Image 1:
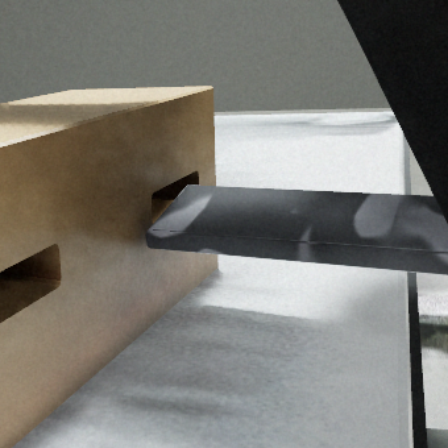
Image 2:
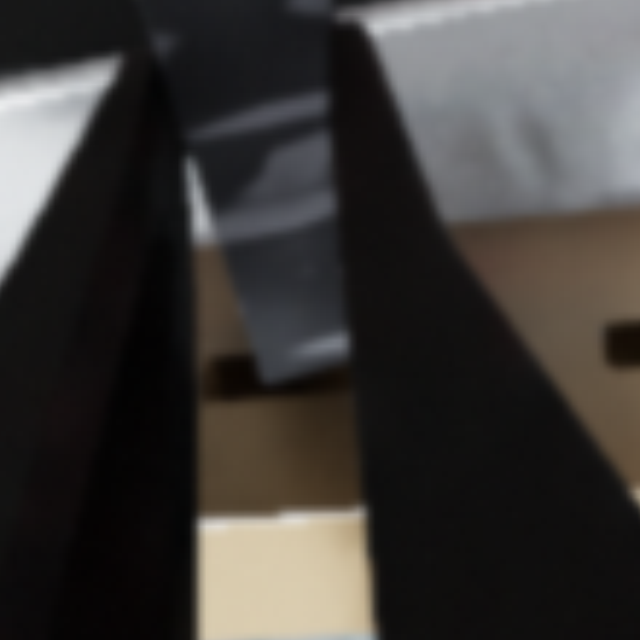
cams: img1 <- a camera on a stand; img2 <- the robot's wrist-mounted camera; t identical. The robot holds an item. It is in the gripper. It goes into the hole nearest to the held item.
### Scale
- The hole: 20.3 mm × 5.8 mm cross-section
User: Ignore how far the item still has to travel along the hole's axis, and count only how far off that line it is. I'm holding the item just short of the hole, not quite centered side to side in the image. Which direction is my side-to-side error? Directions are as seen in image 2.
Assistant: Rightward.
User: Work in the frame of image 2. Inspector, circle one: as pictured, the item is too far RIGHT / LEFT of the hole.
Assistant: Right
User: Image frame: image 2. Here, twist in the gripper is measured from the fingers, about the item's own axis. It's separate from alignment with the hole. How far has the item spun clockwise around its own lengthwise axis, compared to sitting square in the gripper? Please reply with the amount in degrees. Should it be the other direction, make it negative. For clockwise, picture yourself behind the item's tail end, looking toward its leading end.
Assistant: -11
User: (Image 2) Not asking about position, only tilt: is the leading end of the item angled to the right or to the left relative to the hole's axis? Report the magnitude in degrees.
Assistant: right, 1°
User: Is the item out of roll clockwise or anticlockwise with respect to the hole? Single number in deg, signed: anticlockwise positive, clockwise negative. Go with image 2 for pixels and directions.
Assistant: 11
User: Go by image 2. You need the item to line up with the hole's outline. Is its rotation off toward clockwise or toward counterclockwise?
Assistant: It's off toward counterclockwise.
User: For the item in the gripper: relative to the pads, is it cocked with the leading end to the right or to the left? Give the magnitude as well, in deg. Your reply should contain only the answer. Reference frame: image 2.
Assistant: 0°
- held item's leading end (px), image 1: (167, 214)
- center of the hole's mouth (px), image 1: (177, 197)
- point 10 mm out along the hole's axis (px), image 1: (234, 200)
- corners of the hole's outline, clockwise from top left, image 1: (151, 194), (198, 169), (199, 200), (152, 229)
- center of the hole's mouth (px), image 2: (285, 373)
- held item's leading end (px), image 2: (333, 353)
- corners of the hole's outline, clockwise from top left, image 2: (203, 357), (368, 343), (371, 389), (201, 403)
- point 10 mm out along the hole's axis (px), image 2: (272, 328)
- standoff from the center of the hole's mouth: 0.8 mm
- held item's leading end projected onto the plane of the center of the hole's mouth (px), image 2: (334, 357)
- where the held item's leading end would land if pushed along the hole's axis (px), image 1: (163, 214)
